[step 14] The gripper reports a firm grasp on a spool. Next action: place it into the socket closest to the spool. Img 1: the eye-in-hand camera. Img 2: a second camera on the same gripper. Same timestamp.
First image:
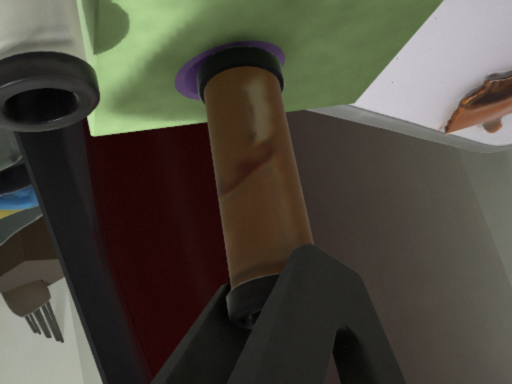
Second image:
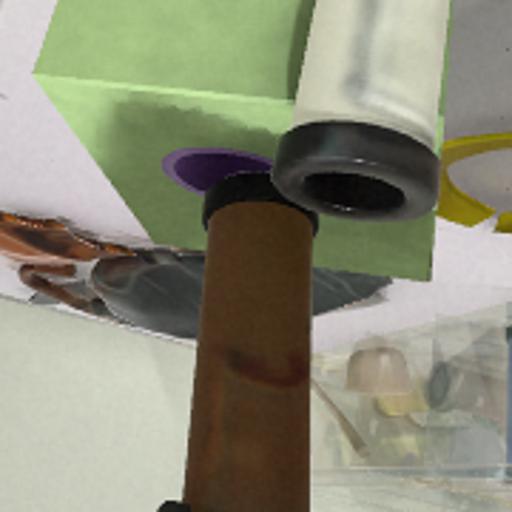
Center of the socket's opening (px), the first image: x=230, y=72
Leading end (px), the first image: x=239, y=73
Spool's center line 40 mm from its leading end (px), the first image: x=262, y=243
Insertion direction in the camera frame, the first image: [-0.26, -0.93, 0.27]
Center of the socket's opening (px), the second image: x=237, y=179
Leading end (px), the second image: x=261, y=200
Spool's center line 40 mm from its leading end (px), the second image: x=246, y=473
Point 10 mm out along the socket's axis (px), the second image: x=225, y=240
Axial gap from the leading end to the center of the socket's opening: 2.9 mm
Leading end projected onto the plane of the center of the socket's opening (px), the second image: x=265, y=183
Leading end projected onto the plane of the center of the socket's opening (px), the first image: x=235, y=62
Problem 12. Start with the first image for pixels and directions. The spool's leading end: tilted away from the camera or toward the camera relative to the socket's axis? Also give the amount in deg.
Away, 12°
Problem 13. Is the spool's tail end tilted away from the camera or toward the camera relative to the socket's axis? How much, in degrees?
Toward, 12°
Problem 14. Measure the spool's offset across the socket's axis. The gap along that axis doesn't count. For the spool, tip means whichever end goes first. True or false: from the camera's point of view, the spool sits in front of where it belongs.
True
